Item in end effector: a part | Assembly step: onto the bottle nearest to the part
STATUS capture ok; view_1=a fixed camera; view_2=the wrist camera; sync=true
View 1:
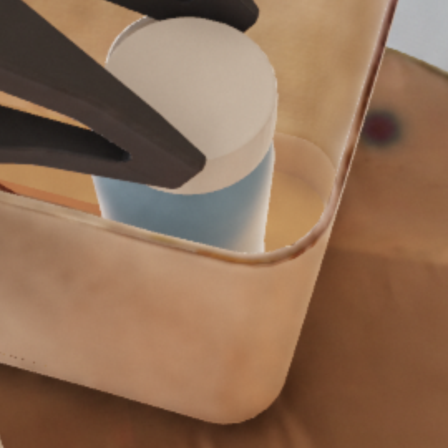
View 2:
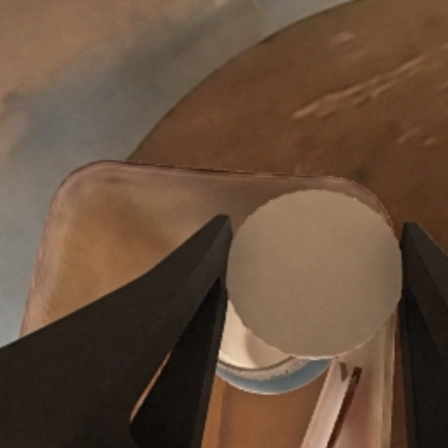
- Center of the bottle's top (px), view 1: x=176, y=64
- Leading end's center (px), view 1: x=188, y=120
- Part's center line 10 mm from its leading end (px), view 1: x=188, y=96
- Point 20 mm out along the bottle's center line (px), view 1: x=173, y=12
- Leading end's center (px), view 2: x=314, y=281
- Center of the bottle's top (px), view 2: x=250, y=308
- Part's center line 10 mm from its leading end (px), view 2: x=314, y=272
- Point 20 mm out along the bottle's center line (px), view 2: x=237, y=296
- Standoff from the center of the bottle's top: 1.0 mm
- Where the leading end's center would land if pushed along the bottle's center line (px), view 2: x=314, y=281
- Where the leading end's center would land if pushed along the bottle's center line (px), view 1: x=189, y=122
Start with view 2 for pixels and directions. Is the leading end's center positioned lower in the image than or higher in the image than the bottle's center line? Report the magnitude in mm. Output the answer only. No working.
Higher, 7.2 mm
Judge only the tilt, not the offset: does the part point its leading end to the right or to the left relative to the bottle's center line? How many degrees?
Left, 1°
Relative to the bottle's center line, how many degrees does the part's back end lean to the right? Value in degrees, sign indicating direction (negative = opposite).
1
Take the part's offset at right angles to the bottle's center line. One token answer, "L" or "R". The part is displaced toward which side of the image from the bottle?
R
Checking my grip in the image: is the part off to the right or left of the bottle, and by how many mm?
Right, 15.9 mm
